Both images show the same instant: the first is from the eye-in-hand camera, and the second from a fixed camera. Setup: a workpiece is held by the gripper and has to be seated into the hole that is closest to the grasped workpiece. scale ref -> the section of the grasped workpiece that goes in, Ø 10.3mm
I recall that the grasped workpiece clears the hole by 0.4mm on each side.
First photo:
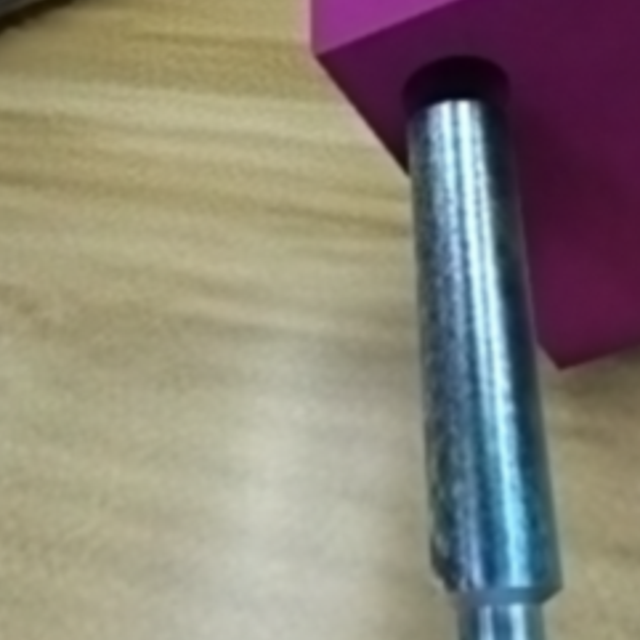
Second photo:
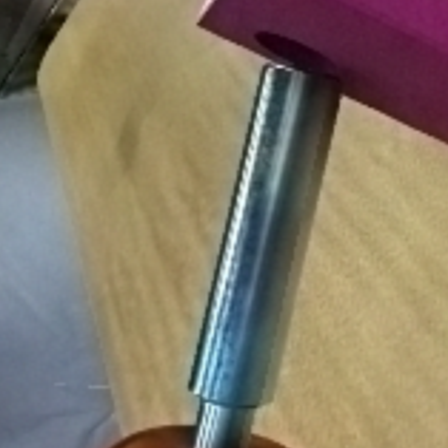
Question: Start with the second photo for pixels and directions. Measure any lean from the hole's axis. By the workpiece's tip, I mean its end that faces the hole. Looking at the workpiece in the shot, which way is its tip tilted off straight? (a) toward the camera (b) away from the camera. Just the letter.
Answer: a
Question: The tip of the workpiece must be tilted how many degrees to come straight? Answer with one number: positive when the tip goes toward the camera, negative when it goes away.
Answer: -10°
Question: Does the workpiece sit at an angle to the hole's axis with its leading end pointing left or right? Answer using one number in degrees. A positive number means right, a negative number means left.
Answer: -12
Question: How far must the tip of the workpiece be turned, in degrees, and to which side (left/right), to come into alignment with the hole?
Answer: 12 degrees, right
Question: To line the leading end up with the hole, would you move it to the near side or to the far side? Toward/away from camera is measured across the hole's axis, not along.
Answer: near side
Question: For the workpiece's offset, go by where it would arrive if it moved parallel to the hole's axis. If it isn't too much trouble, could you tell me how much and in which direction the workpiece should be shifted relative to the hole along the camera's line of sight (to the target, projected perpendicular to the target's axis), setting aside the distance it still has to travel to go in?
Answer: 1 mm toward the camera
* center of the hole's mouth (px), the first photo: (456, 94)
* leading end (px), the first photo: (458, 119)
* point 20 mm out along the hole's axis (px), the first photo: (483, 270)
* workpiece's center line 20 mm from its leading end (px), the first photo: (475, 325)
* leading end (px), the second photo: (304, 70)
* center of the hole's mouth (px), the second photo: (296, 53)
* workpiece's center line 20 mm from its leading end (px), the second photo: (268, 228)
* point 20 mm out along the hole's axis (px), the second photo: (226, 201)
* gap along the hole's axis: 1 mm
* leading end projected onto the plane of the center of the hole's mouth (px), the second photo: (309, 61)
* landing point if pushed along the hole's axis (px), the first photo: (456, 108)
